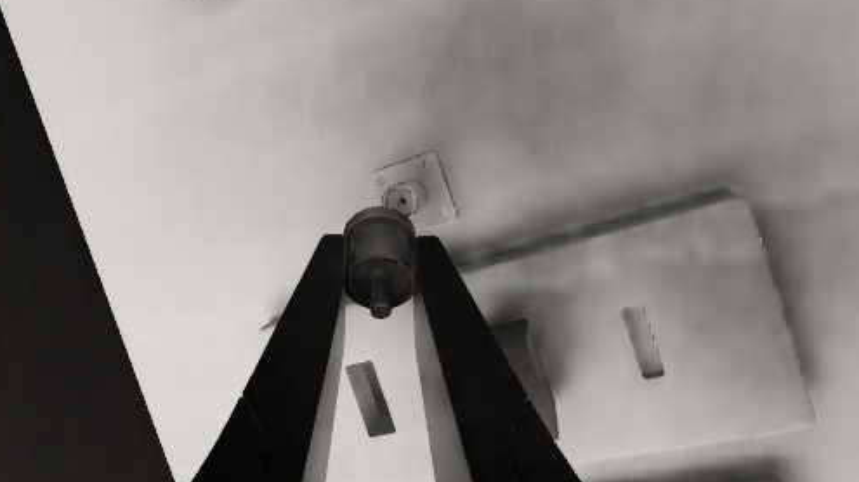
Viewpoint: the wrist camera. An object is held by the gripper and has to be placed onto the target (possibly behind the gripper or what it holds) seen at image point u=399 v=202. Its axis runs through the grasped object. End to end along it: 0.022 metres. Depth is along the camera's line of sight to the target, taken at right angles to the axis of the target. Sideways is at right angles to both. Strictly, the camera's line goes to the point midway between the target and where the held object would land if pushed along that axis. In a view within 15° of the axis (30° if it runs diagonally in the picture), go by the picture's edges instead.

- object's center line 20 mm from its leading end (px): x=380, y=303
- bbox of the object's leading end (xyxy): [343, 205, 415, 262]
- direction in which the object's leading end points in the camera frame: [0.00, -0.57, 0.82]
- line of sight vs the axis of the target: 15°
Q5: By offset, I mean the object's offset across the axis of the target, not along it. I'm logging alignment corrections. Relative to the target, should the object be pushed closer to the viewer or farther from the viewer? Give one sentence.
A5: It should be pushed closer to the viewer.
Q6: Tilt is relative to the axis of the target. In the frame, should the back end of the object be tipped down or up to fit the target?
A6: up
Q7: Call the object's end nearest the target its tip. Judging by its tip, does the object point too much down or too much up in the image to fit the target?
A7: up
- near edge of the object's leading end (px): x=409, y=218
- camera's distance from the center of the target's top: 12.1 cm
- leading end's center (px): x=379, y=235
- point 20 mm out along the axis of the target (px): x=374, y=214
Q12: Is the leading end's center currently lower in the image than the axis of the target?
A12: yes
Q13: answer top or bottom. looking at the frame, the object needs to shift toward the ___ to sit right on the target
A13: top
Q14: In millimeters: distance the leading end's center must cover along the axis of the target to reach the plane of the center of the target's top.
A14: Can't tell exactly when looking along the axis: about 8 to 21 mm. A side view would settle it.
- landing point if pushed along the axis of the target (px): x=391, y=226
